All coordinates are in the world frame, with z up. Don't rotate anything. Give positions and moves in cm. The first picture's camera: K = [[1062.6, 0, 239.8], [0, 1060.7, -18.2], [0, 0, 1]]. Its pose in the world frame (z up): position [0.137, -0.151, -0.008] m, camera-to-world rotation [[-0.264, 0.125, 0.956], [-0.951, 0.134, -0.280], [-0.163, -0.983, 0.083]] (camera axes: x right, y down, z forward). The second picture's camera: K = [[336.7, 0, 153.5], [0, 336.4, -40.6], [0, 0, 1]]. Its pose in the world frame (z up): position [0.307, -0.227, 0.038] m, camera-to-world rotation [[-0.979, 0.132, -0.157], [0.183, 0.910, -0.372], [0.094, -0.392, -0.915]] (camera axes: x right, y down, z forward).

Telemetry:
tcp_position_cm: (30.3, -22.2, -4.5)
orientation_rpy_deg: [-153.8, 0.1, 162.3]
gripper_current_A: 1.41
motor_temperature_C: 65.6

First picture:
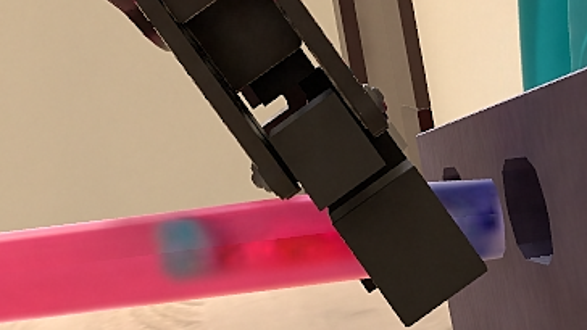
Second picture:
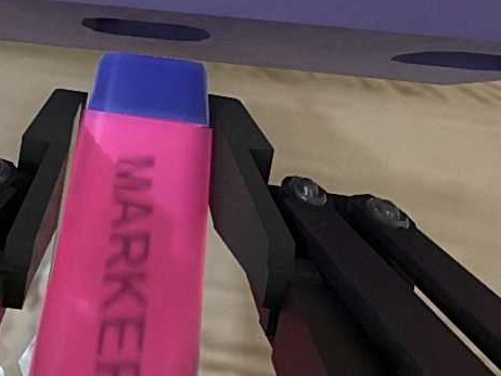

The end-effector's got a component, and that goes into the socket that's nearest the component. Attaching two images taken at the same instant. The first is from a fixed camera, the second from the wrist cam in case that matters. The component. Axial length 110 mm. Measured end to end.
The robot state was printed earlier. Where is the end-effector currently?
(30.3, -22.2, -4.5)

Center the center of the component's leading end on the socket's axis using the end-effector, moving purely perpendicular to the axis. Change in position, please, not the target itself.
(0.2, -0.1, 0.0)
